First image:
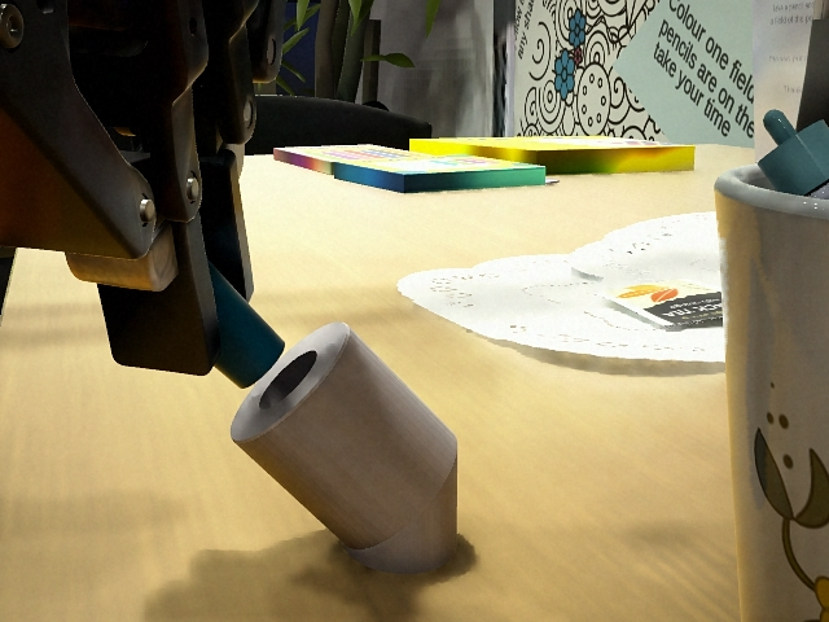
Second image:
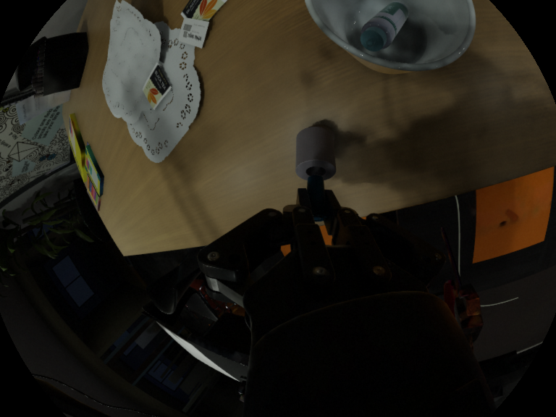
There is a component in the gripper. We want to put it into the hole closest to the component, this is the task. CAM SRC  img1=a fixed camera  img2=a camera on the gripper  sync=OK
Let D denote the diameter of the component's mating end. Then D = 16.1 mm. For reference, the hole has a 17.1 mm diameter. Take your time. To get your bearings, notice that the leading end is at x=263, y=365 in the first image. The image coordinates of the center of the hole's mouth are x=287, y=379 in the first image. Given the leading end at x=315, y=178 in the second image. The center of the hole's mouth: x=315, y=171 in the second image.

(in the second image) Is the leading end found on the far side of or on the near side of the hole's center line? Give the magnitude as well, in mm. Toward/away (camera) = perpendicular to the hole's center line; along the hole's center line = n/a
Far side, 2.0 mm
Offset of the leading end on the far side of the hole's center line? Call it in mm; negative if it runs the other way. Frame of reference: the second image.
2.0
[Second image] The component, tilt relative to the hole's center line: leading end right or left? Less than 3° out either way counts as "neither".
neither
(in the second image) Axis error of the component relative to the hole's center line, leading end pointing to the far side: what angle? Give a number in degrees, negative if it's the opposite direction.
-1
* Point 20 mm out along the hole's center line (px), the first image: x=222, y=316
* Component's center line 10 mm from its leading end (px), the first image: x=230, y=334
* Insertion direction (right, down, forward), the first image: [0.65, 0.69, 0.32]
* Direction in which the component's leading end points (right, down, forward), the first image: [0.67, 0.68, 0.30]
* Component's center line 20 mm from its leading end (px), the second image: x=315, y=200
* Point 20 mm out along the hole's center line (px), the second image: x=316, y=192
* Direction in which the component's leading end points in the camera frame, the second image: [0.07, -0.94, 0.34]
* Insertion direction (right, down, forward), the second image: [0.06, -0.93, 0.36]
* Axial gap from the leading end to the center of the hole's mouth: 5.7 mm
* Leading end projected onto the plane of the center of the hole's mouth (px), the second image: x=315, y=173
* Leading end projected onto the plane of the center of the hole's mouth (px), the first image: x=281, y=383
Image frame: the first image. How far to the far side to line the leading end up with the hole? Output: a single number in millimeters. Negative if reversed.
-1.3
